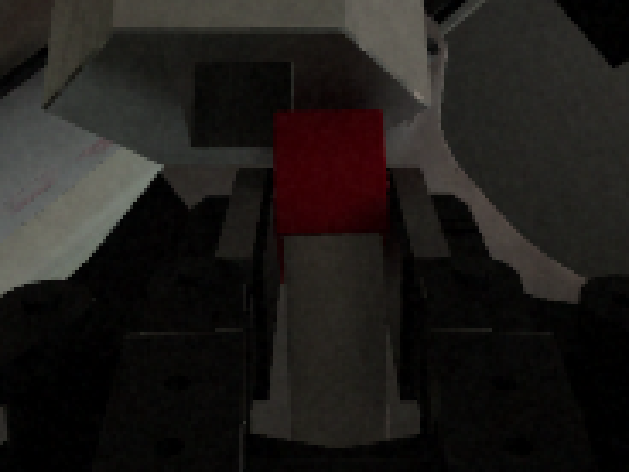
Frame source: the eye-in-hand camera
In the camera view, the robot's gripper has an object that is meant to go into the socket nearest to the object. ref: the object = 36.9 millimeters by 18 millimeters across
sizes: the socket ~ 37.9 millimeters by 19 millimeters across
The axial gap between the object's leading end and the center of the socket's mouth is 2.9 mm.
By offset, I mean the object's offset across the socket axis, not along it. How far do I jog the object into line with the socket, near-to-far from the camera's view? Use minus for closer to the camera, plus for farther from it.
-11.8 mm

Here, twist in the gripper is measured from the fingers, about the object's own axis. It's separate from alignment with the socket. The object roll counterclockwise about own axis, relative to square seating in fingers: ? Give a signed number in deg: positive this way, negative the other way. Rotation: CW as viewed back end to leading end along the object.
-1

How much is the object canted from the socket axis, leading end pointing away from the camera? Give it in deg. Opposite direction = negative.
1

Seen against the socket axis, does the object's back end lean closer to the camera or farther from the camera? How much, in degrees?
1 deg closer
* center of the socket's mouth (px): (237, 109)
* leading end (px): (326, 148)
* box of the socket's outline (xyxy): [169, 61, 294, 148]
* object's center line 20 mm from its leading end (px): (329, 257)
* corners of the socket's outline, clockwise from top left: (169, 62), (294, 61), (291, 147), (191, 148)
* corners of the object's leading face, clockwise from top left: (273, 110), (382, 107), (369, 180), (279, 182)
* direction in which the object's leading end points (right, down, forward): [-0.02, -0.90, 0.43]
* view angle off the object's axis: 69 deg
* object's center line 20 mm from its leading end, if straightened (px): (329, 257)
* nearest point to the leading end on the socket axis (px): (237, 125)
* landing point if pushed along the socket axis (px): (325, 133)
